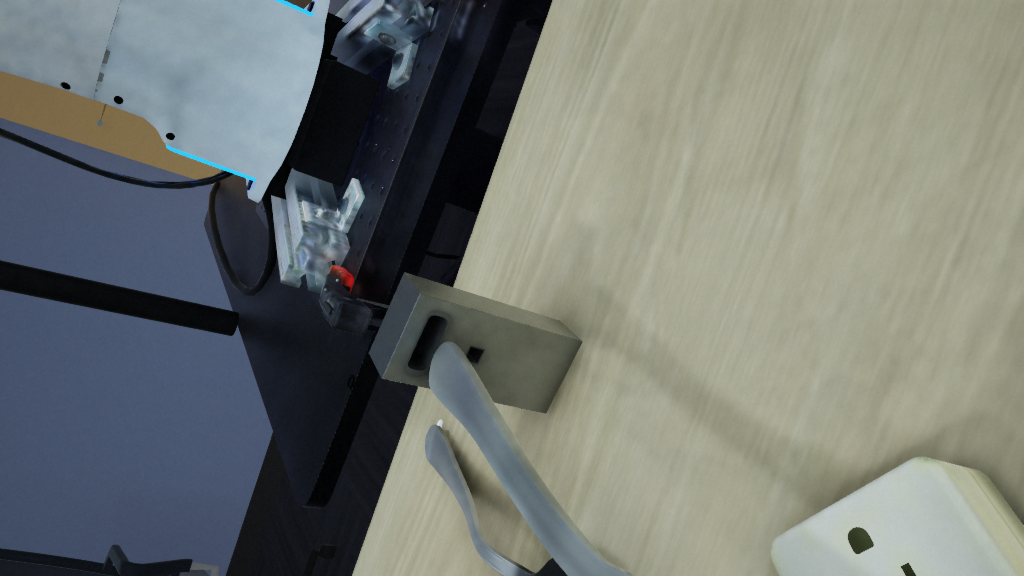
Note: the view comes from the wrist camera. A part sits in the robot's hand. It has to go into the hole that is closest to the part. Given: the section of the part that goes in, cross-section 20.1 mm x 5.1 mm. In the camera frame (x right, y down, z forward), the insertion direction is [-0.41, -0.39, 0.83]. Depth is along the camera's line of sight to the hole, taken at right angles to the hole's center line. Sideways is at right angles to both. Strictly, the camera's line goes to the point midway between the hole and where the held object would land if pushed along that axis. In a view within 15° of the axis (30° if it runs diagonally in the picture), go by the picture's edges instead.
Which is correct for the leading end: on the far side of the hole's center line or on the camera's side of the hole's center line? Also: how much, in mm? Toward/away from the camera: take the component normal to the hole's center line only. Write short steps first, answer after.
Leading end at [436, 356], hole at [428, 343]
Gap along the axis ≈ 3.2 mm
Pushed straight in, it lands at [434, 352]
Its miss has a component of 10.8 px away from the camera
Scale that way ≈ 2.14 px/mm
Offset = 10.8 / 2.14 = 5.0 mm
Answer: Far side, 5.0 mm
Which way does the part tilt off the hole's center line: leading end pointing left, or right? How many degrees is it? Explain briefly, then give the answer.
Leading end at [436, 356]
50 mm back along its center line: [486, 427]
If it were straight, that would be at [485, 428]
The difference has a component of 1.0 px right
At about 3.11 px/mm, that's 1.0 / 3.11 = 0.3 mm
Its back end leans asin(0.3 / 50) = 0° that way
Answer: 0 degrees
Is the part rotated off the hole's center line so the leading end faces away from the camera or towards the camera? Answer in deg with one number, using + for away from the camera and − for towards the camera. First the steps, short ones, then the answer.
Leading end at [436, 356]
50 mm back along its center line: [486, 427]
If it were straight, that would be at [485, 428]
The difference has a component of 0.8 px towards the camera
At about 2.31 px/mm, that's 0.8 / 2.31 = 0.3 mm
Its back end leans asin(0.3 / 50) = 0° that way
Answer: 0
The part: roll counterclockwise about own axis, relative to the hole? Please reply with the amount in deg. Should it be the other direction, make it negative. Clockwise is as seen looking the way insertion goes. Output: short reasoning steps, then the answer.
Across its leading end, its midline runs from [431, 367] to [441, 344]
Matched to the hole, that would run from [431, 367] to [441, 345]
So it's rolled about 2° counterclockwise
Answer: 2
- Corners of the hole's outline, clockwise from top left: [430, 313], [450, 319], [425, 372], [405, 367]
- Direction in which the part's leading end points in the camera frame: [-0.41, -0.38, 0.83]
